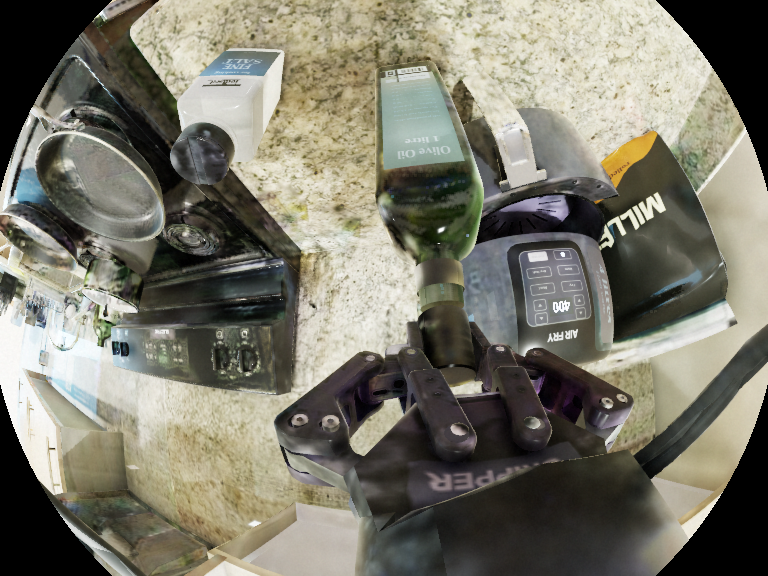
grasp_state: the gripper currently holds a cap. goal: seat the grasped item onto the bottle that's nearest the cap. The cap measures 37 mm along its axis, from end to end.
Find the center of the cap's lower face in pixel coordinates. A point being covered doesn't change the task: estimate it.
(442, 320)
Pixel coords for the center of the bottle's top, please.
(442, 307)
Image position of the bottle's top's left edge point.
(420, 310)
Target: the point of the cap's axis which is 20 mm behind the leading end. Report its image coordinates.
(446, 350)
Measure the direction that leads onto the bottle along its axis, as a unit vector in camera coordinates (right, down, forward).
[-0.02, -0.93, 0.37]
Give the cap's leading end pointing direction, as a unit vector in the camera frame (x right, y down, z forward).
[0.03, -0.75, 0.67]
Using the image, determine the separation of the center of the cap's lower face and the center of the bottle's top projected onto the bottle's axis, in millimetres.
8.8 mm
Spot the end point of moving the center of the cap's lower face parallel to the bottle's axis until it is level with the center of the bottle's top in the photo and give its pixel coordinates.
(441, 306)
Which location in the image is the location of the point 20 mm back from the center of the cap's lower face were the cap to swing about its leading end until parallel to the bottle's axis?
(445, 353)
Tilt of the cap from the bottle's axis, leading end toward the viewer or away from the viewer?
away
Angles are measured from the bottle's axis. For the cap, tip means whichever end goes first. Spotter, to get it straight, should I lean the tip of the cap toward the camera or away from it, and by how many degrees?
Toward the camera, 20°
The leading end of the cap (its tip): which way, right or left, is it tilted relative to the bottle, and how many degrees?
Left, 2°
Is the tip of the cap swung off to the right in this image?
No.
